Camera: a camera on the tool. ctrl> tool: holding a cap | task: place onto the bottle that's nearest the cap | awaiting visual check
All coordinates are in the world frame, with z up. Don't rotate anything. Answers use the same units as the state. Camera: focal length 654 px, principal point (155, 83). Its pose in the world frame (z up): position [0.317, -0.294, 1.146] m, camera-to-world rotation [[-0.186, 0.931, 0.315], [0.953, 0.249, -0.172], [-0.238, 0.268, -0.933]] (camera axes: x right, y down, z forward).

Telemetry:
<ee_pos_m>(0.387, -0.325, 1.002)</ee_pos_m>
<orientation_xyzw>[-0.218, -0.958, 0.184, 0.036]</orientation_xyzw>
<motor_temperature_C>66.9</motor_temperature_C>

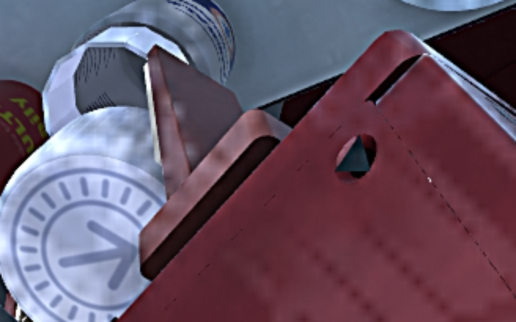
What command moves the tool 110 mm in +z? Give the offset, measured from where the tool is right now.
(0.000, 0.000, 0.110)
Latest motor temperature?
66.9 C
